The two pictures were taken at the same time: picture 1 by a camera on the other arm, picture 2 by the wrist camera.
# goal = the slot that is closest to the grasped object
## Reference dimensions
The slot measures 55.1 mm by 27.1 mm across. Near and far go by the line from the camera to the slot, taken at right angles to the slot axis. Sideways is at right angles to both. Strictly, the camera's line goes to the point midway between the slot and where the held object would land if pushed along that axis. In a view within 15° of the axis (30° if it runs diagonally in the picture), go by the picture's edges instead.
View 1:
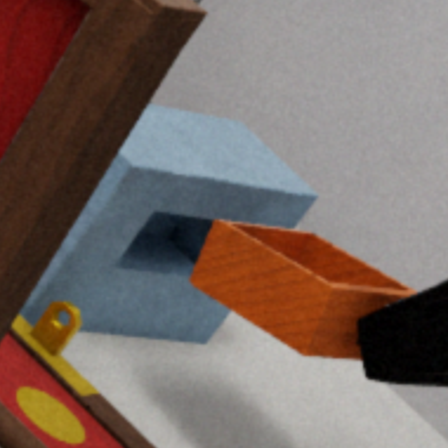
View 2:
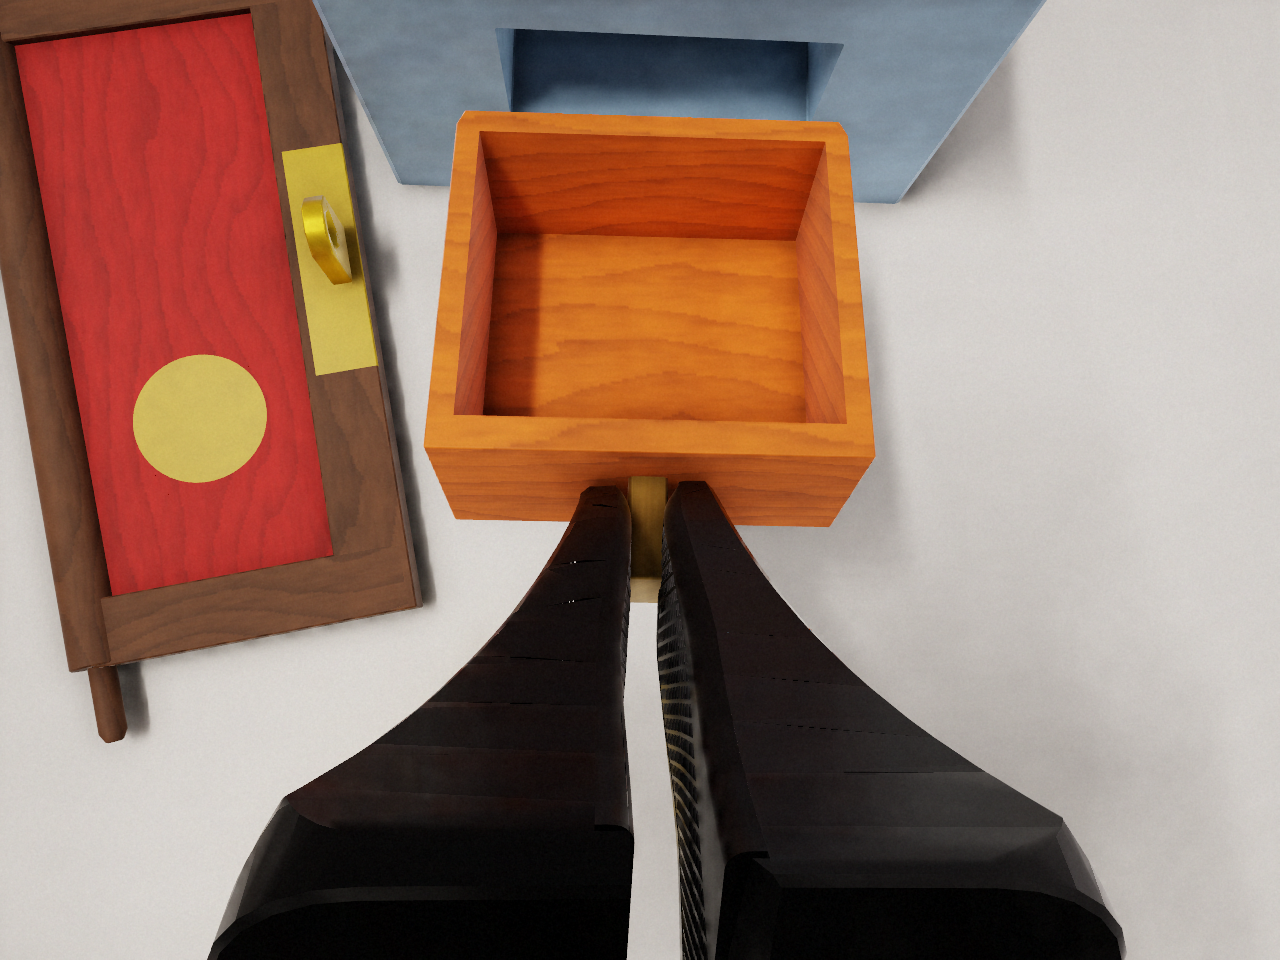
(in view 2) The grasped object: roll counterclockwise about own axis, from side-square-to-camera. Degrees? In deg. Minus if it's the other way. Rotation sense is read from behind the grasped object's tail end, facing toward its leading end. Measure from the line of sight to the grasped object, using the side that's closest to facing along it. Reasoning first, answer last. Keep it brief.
Across its leading end, its midline runs from (472, 167) to (824, 177)
Square to the camera, that would run from (473, 171) to (825, 173)
So it's rolled about 2° clockwise
=> -2
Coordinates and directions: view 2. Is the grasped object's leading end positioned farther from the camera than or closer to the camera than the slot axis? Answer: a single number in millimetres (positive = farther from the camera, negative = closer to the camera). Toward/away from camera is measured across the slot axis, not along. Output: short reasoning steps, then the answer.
View 2: leading end at (649, 172), slot at (665, 82)
View 1: leading end at (247, 255), slot at (182, 246)
Let g be the gap along the axis, d the offset away from view 2's camera, and s the offset to the right in view 2
s ≈ -2.2 mm
In view 2 it looks 12.5 mm out along the axis: 0.86 g + 0.5 d = 12.5
In view 1 it looks 14.6 mm across the axis (right is positive): -0.9 d + 0.44 s = 14.6
Solving: g = 24.6 mm, d = -17.3 mm
=> -17.3
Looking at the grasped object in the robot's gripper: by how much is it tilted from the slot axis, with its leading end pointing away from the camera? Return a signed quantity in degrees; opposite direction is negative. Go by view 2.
14
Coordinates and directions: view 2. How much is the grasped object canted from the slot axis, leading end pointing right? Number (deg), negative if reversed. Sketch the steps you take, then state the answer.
Leading end at (649, 172)
50 mm back along its center line: (646, 483)
If it were straight, that would be at (642, 504)
The difference has a component of 4.8 px right
At about 7.32 px/mm, that's 4.8 / 7.32 = 0.7 mm
Its tail end leans asin(0.7 / 50) = 1° that way, so its leading end points left
=> -1
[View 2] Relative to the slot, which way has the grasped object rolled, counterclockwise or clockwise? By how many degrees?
Counterclockwise, 1°
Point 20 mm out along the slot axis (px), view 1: (217, 283)
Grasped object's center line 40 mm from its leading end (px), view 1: (339, 310)
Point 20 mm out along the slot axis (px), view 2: (662, 193)
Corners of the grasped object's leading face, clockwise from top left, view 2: (461, 106), (843, 118), (808, 228), (482, 219)
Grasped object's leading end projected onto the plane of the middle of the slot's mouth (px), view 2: (653, 20)
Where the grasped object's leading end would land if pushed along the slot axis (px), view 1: (203, 209)
